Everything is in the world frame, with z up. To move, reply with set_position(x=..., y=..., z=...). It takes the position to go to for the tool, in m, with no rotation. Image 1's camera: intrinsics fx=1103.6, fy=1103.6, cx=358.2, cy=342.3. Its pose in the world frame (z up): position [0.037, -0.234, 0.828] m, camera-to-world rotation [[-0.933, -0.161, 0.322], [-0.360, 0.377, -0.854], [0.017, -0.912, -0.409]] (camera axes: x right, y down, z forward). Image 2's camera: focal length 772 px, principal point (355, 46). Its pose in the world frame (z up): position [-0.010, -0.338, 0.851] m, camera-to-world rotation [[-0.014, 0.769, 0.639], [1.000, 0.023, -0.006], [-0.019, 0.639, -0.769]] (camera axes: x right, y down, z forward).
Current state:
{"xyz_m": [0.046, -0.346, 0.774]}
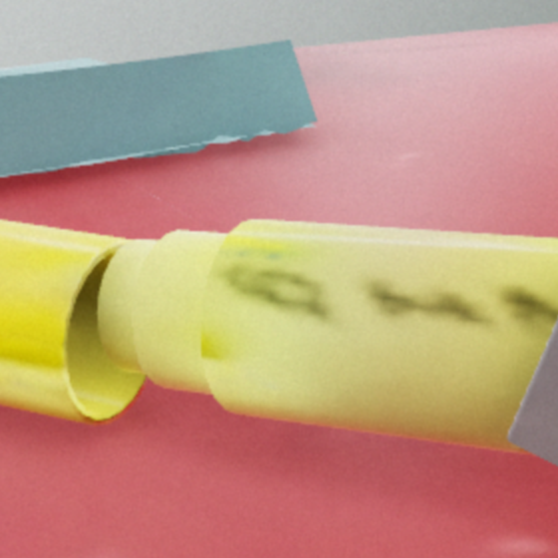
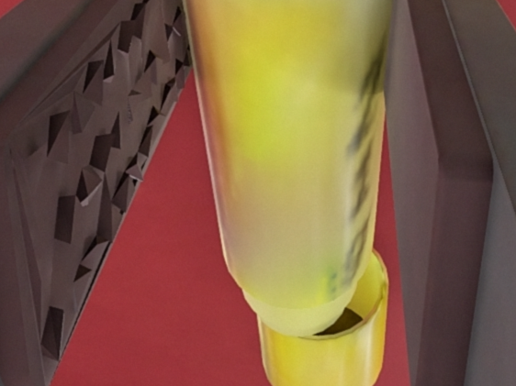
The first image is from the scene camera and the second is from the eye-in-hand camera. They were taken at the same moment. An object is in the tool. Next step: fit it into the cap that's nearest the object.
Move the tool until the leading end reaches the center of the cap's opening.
set_position(x=0.047, y=-0.342, z=0.771)
